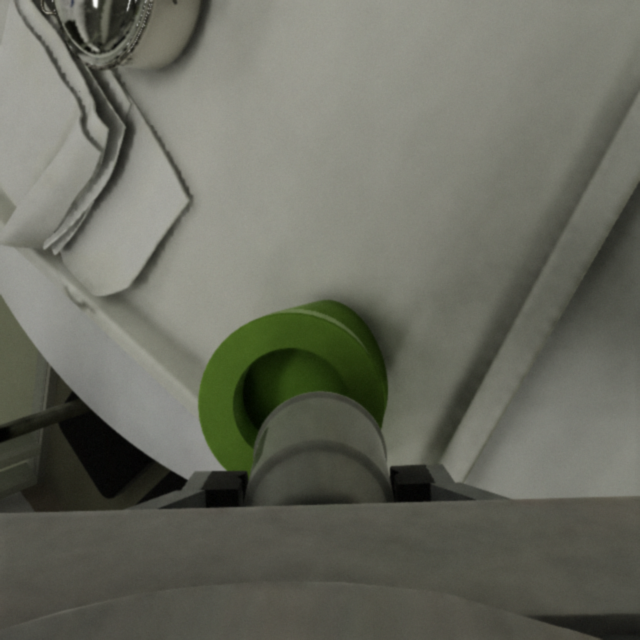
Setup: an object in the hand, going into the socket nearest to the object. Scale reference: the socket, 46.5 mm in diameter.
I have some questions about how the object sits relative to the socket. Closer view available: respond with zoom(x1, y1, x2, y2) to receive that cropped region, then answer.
zoom(170, 280, 450, 560)
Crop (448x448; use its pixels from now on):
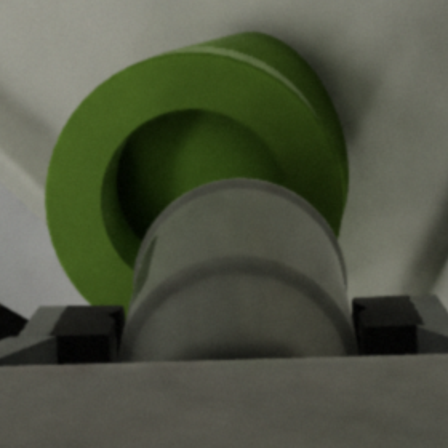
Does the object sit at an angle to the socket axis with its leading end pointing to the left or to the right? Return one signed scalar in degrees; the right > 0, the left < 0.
-1
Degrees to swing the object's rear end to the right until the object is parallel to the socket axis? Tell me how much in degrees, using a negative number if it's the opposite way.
-1
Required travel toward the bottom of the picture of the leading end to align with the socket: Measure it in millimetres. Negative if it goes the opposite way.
-11.2
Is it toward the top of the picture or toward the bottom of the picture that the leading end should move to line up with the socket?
Up
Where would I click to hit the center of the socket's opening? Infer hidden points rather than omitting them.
(193,201)
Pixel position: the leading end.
(240,282)
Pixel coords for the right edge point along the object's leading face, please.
(346,282)
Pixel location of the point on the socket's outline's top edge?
(193,108)
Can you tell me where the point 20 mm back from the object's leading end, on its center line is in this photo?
(239,313)
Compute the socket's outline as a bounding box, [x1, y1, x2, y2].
[100, 108, 286, 293]
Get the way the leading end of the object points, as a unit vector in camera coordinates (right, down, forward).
[0.01, -0.05, 1.00]
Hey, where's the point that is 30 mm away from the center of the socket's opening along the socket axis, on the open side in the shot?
(183,231)
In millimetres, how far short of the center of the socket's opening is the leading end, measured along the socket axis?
Unclear from nearly end-on: about 21 to 44 mm. A side view would settle it.
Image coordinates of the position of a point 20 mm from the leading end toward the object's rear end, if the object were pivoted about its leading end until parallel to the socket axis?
(238,314)
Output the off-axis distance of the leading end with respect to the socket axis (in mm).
16.6
